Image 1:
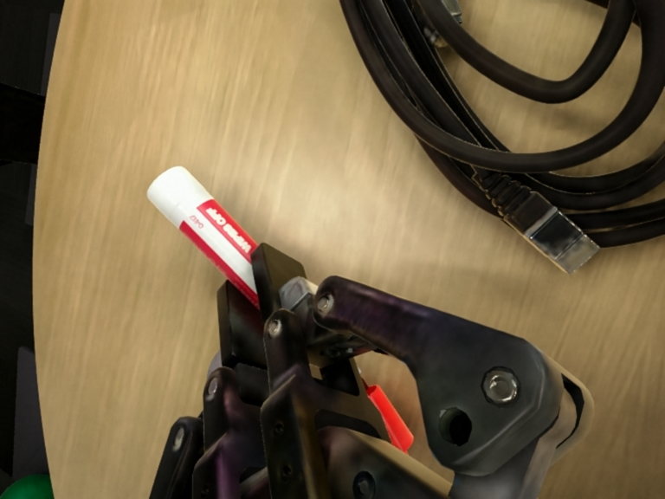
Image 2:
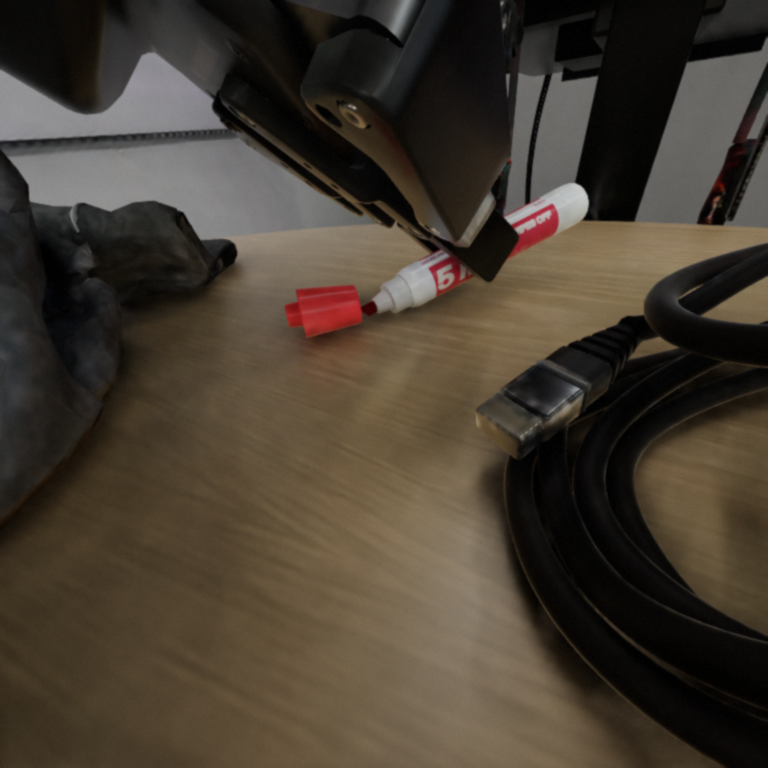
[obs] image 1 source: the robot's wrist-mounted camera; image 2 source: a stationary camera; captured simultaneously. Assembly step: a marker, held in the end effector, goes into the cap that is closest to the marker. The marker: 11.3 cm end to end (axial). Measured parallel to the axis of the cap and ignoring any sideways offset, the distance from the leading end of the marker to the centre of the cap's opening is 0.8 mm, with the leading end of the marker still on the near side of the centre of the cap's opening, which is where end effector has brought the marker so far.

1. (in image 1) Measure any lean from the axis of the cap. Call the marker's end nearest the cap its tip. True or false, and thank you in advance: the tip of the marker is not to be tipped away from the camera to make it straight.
True
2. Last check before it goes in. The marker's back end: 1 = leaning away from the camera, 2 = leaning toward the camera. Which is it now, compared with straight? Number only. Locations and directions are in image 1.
2
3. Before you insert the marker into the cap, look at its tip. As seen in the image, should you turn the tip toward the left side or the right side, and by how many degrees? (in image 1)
The left side, 14 degrees
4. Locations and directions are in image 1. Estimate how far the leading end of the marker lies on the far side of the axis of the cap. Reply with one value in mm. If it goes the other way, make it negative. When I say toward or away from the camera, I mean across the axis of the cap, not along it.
1.7
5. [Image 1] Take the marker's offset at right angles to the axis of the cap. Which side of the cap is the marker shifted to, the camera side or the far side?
The far side, 1.7 mm.
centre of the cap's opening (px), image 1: (361, 395)
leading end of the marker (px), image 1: (366, 389)
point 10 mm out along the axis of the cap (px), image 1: (348, 372)
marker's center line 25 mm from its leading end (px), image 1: (322, 344)
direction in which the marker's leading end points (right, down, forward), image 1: [0.70, 0.72, 0.03]
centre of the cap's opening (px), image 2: (357, 304)
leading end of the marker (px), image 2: (360, 312)
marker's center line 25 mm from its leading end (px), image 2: (412, 284)
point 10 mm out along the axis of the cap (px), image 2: (380, 299)
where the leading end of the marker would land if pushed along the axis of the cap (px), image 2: (359, 312)
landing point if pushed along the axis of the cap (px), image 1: (367, 390)
